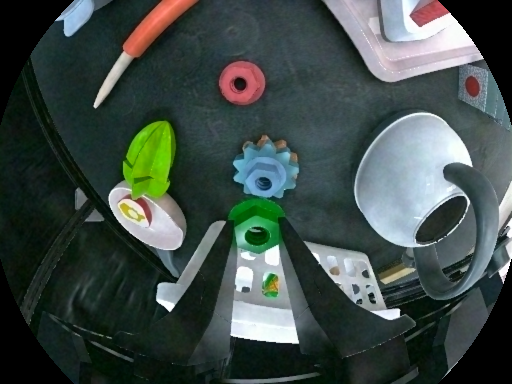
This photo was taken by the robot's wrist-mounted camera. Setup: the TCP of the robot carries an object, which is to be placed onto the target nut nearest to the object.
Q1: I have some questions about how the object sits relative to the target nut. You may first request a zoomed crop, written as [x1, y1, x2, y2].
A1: [210, 150, 330, 270]
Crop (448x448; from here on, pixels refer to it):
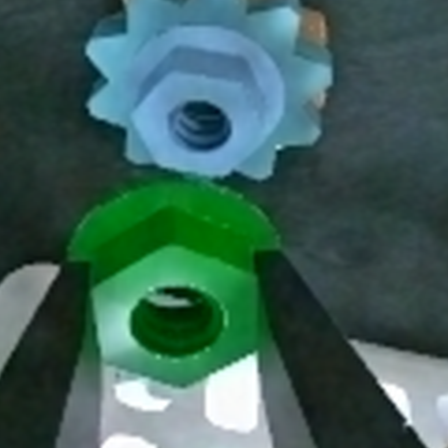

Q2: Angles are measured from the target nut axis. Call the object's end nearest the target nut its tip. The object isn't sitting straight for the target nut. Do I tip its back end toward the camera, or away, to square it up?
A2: Away

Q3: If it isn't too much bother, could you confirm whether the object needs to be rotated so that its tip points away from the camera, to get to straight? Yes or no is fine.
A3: No

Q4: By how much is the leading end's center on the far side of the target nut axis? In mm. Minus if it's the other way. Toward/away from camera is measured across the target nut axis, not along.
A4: 0.5

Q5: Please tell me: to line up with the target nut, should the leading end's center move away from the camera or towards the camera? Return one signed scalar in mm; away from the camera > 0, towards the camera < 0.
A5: -0.5

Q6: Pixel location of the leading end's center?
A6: [174, 273]

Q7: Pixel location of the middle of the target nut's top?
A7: [198, 127]

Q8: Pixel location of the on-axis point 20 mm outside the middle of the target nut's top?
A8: [186, 196]

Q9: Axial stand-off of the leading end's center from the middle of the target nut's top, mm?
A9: 37.1 mm

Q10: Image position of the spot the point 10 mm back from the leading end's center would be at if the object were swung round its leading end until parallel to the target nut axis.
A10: [165, 324]

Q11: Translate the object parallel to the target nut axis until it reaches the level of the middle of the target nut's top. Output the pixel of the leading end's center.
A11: [199, 129]
